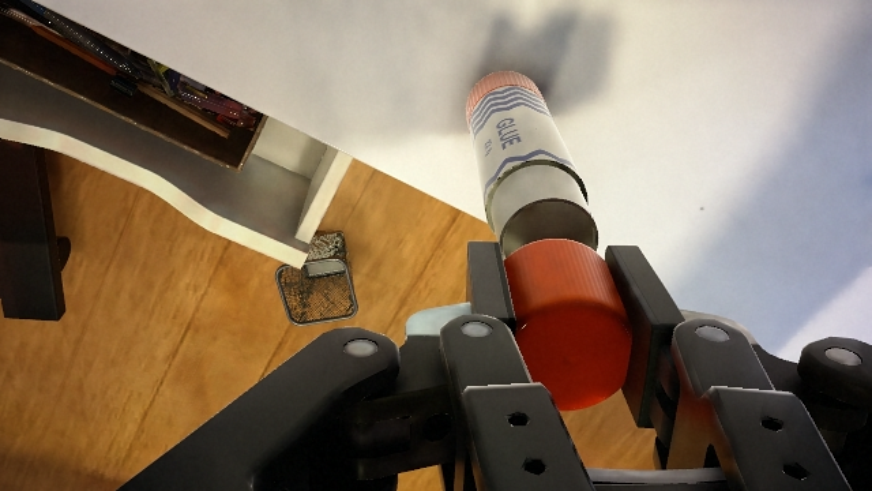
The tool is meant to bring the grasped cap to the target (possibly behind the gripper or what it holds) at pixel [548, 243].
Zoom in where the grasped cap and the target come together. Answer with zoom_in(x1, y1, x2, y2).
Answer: zoom_in(370, 150, 610, 390)
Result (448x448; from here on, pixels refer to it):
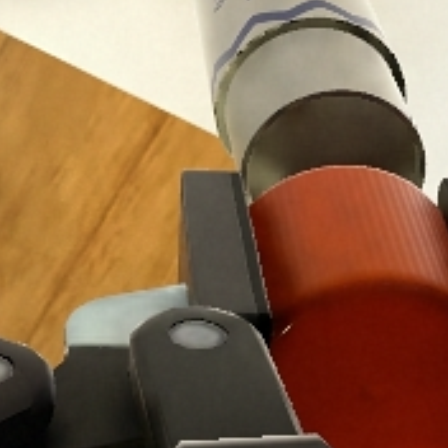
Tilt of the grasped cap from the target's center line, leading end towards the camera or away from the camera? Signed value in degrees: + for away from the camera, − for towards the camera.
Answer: 1
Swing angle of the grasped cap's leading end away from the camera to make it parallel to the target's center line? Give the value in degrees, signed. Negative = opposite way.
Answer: -1
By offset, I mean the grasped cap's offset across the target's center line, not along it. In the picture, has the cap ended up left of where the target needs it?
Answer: Yes
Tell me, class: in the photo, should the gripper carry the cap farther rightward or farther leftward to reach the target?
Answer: It should carry it farther rightward.
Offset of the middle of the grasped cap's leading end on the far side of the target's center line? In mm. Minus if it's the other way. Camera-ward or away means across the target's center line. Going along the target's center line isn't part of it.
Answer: 2.6
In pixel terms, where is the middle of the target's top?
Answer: [332, 174]
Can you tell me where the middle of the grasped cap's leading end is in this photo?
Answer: [336, 266]
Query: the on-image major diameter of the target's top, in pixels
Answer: 189 px
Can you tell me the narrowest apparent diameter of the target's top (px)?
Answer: 160 px
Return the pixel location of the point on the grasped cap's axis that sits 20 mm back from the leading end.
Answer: [364, 366]
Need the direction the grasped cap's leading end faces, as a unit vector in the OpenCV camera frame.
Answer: [-0.01, -0.47, 0.88]
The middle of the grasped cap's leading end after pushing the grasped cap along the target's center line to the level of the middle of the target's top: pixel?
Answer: [315, 197]
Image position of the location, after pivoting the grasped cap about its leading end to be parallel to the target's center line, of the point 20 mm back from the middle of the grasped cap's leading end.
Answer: [367, 368]
